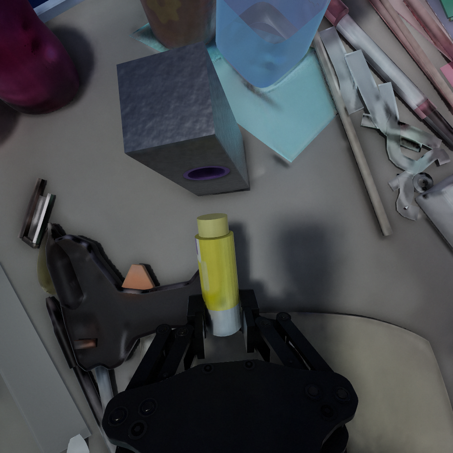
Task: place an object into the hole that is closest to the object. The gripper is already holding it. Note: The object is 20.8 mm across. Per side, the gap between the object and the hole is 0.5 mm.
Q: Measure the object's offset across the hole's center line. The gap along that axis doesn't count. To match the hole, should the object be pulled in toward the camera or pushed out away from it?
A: Pushed out
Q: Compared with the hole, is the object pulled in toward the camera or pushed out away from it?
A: Pulled in
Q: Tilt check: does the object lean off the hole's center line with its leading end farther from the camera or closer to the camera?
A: closer
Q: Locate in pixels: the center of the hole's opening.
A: (206,173)
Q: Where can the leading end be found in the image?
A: (211,216)
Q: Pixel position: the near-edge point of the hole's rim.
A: (205,167)
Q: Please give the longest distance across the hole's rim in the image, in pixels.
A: 38 px
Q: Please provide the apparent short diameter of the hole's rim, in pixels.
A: 11 px
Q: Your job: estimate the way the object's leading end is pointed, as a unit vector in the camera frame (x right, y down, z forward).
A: [-0.10, -0.97, -0.23]
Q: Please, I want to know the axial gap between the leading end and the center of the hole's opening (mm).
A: 26.5 mm
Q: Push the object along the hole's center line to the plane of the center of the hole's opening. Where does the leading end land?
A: (206,167)
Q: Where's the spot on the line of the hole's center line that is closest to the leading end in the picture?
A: (212,219)
